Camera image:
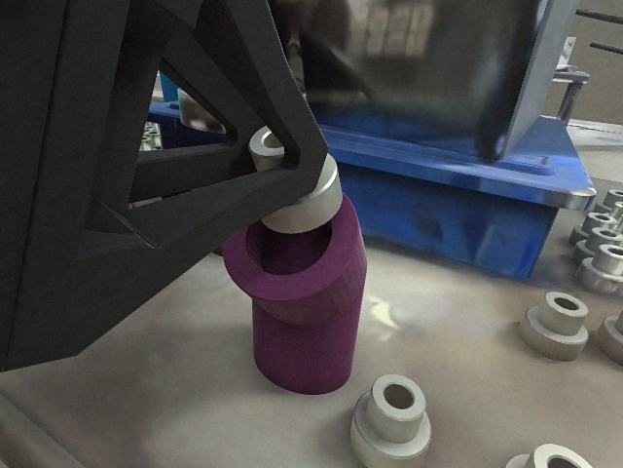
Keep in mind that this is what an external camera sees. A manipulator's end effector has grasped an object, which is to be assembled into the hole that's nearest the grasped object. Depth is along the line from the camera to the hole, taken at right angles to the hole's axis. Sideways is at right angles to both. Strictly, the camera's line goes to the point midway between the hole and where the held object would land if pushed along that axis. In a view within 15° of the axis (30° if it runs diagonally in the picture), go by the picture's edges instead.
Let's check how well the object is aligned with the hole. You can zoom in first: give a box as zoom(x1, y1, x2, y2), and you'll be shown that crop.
zoom(190, 100, 420, 330)
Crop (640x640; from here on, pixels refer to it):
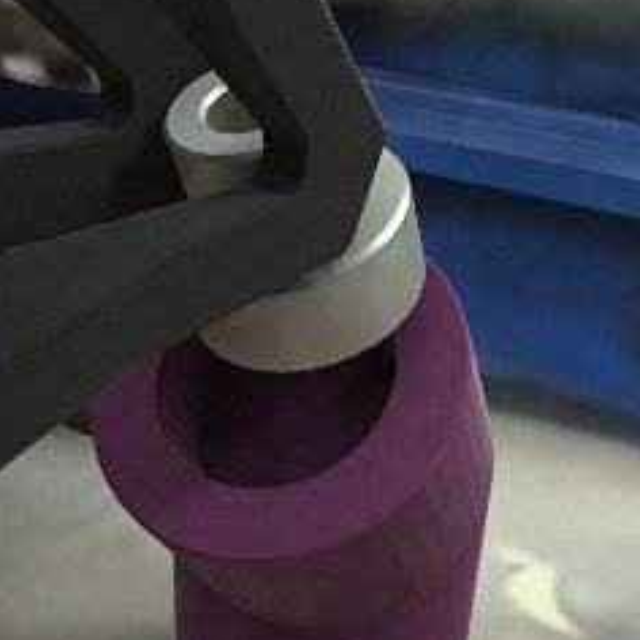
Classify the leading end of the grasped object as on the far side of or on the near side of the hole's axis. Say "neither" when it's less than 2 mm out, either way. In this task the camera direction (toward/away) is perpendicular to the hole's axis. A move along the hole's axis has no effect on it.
Far side
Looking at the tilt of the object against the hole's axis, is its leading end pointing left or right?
Left
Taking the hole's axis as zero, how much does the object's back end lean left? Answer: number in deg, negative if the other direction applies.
-7.0
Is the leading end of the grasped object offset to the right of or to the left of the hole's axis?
Right
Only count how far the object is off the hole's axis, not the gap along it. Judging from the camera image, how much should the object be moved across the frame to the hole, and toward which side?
9 mm toward the left
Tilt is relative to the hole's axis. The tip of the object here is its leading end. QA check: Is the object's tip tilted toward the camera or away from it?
The tip is tilted 12.1° toward the camera.
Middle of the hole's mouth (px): x=272, y=370
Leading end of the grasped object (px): x=307, y=283
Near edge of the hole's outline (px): x=323, y=471
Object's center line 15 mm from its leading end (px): x=277, y=185
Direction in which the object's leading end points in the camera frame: [0.20, 0.67, 0.71]
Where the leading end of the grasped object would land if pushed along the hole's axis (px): x=321, y=313
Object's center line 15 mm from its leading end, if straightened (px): x=272, y=209
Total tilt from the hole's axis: 14.0 degrees
